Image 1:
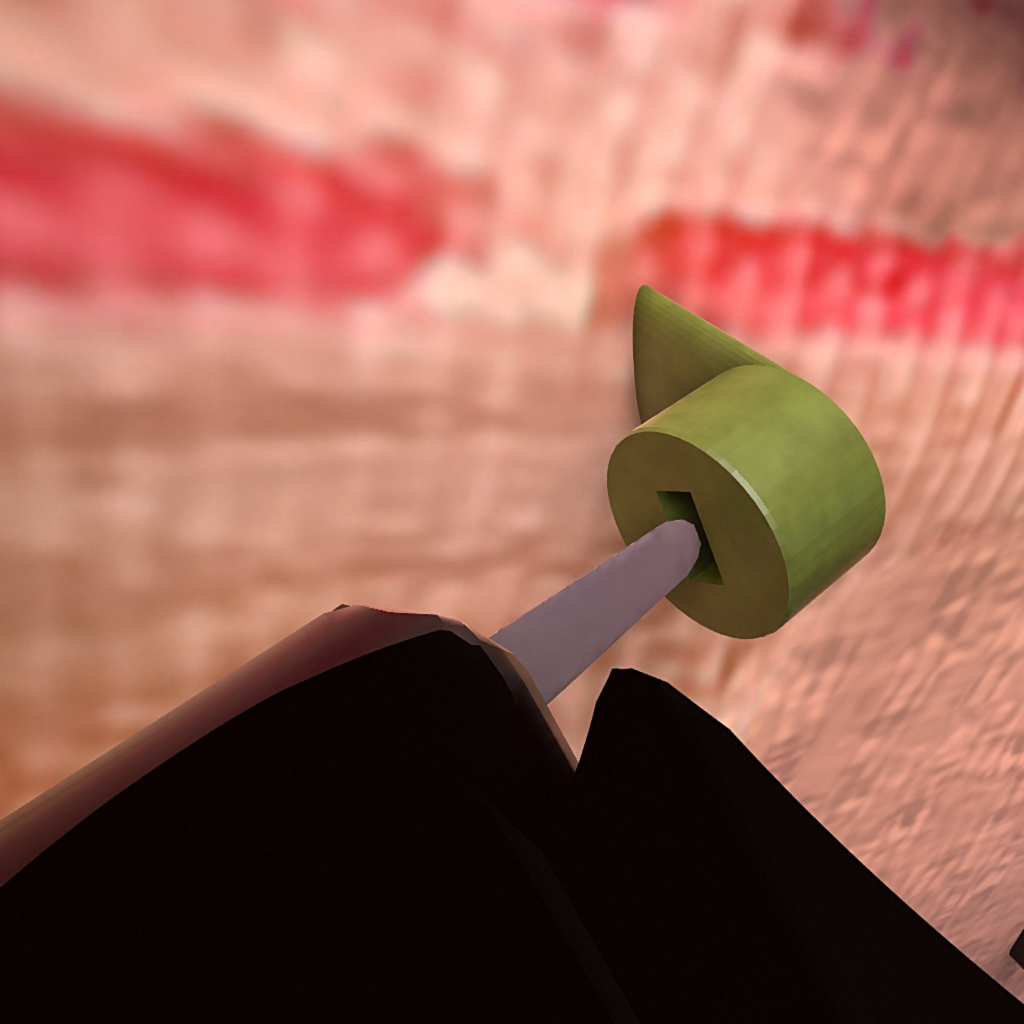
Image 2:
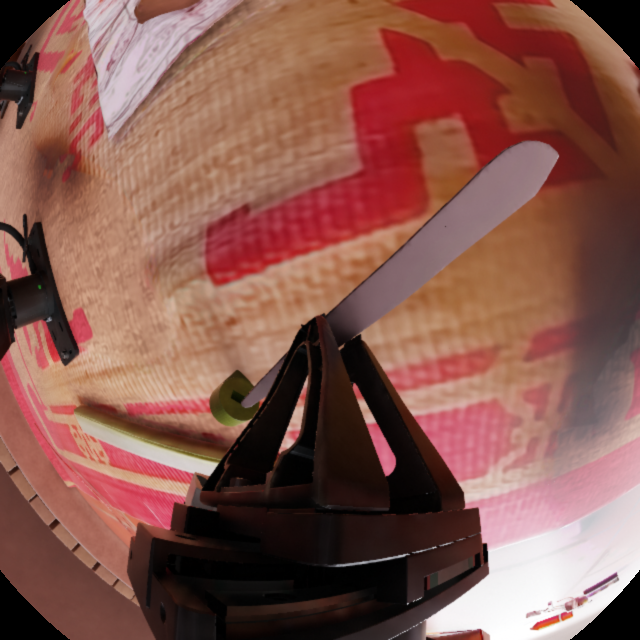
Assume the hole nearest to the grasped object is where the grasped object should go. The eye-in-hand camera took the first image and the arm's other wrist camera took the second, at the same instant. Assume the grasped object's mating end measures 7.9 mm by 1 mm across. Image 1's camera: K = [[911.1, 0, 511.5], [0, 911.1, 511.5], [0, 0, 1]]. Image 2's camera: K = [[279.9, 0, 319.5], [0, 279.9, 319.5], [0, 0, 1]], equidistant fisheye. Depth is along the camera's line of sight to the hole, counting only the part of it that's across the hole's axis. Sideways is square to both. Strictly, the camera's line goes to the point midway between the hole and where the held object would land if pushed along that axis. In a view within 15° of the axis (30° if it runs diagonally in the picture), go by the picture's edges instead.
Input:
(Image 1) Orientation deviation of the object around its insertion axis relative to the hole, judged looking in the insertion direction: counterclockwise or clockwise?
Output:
counterclockwise

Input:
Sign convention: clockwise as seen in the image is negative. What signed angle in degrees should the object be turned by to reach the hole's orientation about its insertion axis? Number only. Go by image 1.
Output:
-6

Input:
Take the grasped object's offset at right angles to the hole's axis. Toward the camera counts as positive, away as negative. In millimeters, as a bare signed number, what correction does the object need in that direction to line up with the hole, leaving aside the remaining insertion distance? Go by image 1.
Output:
-5.3

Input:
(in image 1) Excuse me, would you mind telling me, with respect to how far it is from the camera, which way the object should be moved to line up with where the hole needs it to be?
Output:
Farther from the camera

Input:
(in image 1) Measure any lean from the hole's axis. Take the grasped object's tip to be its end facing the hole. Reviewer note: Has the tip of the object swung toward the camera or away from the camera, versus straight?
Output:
The tip has swung 6° toward the camera.
